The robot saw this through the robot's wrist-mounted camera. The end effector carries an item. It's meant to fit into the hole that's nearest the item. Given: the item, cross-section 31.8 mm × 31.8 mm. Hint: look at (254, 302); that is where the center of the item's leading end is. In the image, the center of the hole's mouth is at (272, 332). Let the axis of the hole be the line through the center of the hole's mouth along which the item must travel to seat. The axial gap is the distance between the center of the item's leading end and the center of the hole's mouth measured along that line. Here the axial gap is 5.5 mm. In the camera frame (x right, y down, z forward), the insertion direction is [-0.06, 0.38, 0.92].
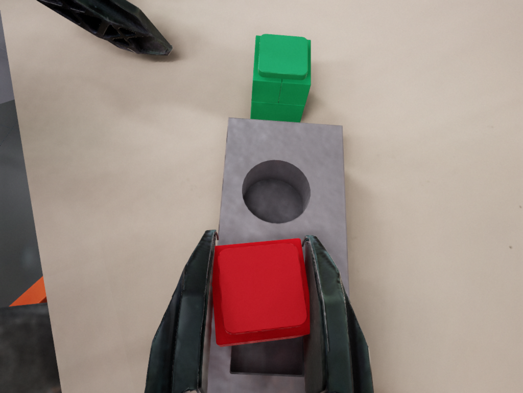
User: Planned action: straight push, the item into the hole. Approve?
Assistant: No. Roll the item 9° clockwise, as seen from its tail end. Shift the item 7.8 mm right and 11.6 mm down in the image. Then guide it straight in.
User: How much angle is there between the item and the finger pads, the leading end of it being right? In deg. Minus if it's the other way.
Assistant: 1
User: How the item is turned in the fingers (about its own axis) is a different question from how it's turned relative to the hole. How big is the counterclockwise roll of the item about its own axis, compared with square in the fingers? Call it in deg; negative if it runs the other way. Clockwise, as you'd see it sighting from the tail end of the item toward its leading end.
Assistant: 9
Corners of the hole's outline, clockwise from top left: (235, 289), (311, 293), (311, 377), (229, 373)
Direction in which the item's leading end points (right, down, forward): [-0.07, 0.37, 0.93]
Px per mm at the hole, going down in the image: 2.5
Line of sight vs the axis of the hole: 6°
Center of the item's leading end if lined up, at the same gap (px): (273, 331)
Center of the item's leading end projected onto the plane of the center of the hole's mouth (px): (253, 303)
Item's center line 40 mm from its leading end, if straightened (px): (259, 286)
